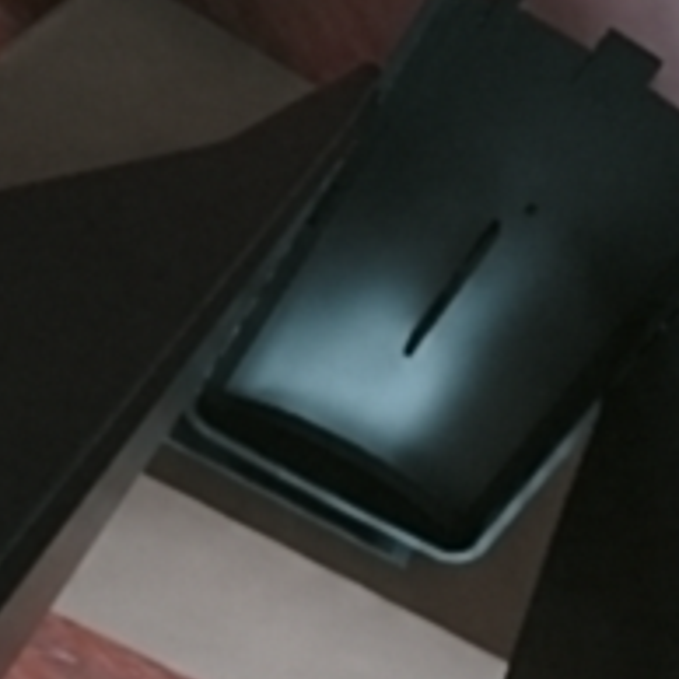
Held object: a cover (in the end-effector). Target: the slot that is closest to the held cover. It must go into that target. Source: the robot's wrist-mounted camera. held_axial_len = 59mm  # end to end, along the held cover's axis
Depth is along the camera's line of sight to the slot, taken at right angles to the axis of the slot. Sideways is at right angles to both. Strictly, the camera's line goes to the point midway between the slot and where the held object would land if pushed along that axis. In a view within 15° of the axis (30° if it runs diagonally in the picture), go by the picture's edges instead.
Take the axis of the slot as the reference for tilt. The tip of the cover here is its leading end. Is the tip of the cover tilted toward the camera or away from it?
toward
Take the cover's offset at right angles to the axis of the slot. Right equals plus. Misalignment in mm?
9.1 mm
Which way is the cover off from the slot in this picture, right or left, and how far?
Right, 9.1 mm
